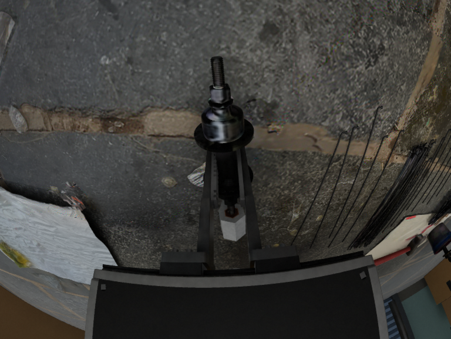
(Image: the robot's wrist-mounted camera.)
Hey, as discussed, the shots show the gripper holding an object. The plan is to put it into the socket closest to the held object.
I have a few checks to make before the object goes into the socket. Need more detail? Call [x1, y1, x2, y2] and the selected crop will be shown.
[170, 160, 270, 260]
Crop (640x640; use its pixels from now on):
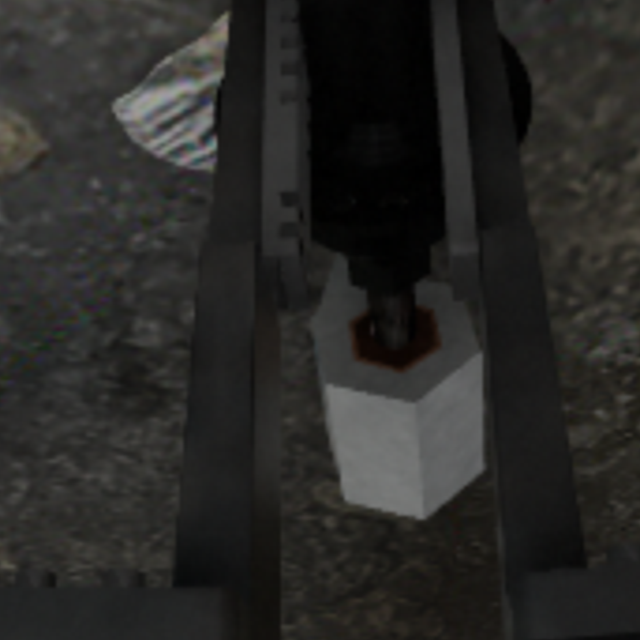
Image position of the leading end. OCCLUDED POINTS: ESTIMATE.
(394, 332)
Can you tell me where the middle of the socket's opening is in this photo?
(394, 334)
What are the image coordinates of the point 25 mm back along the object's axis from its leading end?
(385, 239)
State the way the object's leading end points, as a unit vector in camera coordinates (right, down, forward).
[0.08, 0.71, 0.70]
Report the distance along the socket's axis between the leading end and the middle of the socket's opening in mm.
6.7 mm
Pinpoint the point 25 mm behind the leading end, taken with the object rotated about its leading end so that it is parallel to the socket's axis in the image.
(384, 226)
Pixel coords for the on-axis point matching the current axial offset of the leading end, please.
(392, 309)
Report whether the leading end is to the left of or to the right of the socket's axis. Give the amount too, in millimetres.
0.0 mm
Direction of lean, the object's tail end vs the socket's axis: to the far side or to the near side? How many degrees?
6° to the near side
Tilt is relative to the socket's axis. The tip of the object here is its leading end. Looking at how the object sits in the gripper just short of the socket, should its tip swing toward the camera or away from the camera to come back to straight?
Its tip should swing 6° toward the camera.
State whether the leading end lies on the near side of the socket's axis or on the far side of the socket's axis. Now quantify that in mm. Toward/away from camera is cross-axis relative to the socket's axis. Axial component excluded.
5.1 mm to the near side
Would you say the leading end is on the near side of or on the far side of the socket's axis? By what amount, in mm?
5.1 mm to the near side
